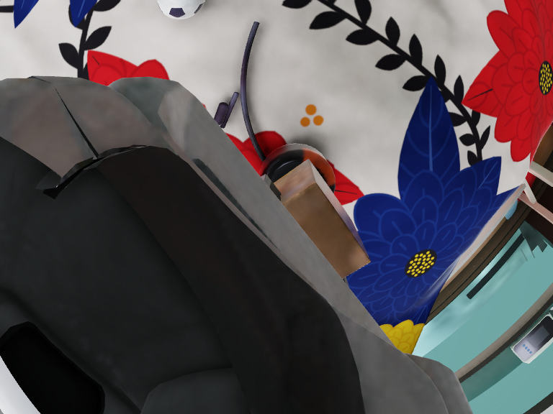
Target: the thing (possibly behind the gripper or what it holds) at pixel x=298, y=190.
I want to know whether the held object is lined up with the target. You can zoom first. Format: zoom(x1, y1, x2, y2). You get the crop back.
zoom(210, 150, 360, 300)
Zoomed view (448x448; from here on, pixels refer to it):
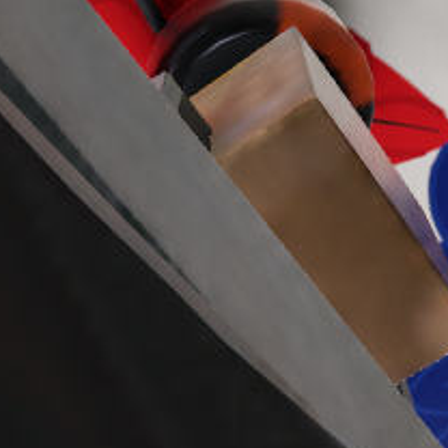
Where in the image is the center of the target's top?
(263, 119)
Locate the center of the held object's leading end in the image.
(264, 187)
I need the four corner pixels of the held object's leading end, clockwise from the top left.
(98, 163), (293, 24), (424, 210), (237, 326)
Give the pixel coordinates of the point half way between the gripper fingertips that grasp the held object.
(263, 249)
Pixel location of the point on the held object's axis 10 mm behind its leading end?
(265, 204)
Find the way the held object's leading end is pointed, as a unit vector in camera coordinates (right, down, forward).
[0.05, -0.38, 0.93]
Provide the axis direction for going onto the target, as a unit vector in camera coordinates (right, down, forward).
[-0.07, -0.49, 0.87]
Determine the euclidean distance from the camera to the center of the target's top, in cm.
21.0 cm
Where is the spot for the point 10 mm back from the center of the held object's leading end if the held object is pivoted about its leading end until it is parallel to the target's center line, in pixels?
(270, 208)
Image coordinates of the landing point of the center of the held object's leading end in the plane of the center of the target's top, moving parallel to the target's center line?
(256, 157)
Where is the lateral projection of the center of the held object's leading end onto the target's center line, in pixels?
(272, 147)
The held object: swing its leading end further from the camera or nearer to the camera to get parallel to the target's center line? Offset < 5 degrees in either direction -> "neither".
nearer
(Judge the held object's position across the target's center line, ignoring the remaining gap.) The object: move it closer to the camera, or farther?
Closer
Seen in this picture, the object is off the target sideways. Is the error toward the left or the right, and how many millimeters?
Toward the left, 5 mm
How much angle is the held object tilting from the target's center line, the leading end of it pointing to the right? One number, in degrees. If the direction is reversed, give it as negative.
4.4
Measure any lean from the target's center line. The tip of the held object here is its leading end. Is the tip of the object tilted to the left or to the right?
The tip is tilted to the right.
